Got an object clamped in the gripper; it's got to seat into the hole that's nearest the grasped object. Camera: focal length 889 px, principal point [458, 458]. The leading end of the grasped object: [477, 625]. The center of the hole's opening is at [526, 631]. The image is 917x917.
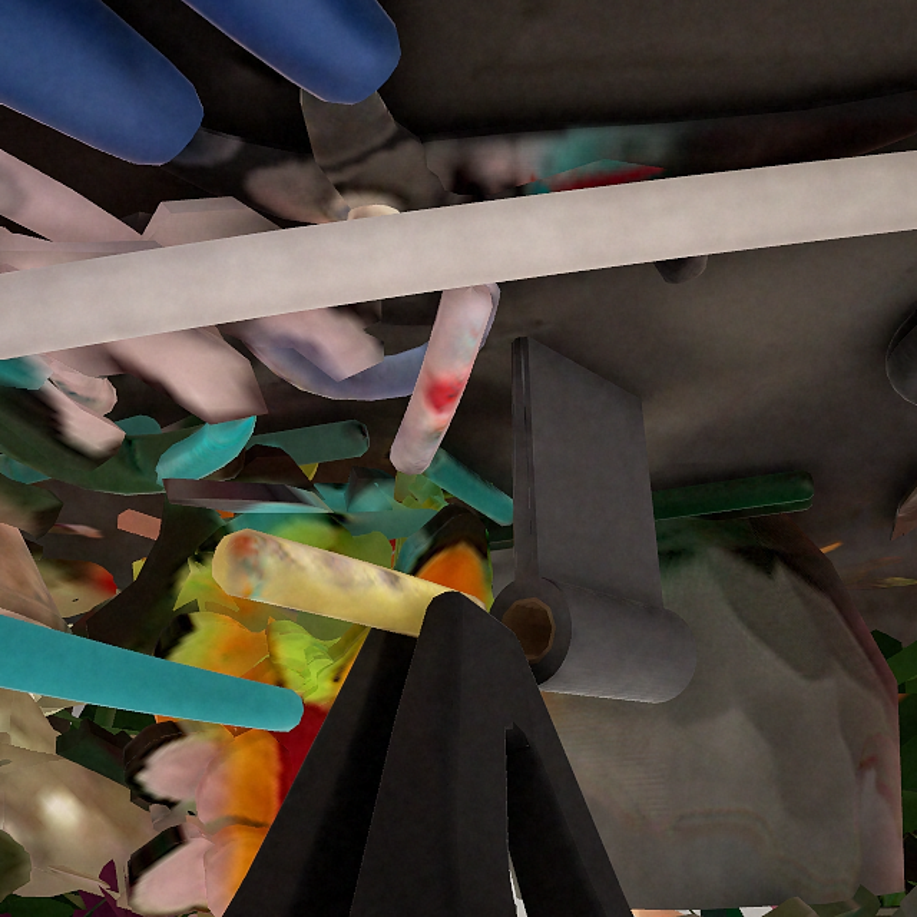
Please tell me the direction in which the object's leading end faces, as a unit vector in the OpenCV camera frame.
[0.67, 0.30, 0.67]
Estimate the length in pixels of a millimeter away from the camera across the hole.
6.3
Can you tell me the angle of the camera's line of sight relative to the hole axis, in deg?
39°
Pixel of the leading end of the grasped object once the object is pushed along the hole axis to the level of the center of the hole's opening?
[514, 631]
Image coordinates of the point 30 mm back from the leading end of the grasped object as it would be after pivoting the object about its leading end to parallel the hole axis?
[274, 589]
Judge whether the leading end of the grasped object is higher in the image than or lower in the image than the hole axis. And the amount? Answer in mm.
0 mm
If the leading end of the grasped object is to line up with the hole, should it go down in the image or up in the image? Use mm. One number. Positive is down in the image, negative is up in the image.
0
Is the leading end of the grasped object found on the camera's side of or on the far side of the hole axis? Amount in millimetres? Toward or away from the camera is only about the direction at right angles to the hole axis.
Far side, 2 mm
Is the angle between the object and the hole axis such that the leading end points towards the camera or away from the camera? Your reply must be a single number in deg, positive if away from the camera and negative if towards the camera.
-1
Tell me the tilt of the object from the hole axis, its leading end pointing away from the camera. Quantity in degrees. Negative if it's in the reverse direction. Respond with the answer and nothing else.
-1
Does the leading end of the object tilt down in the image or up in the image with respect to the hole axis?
Down
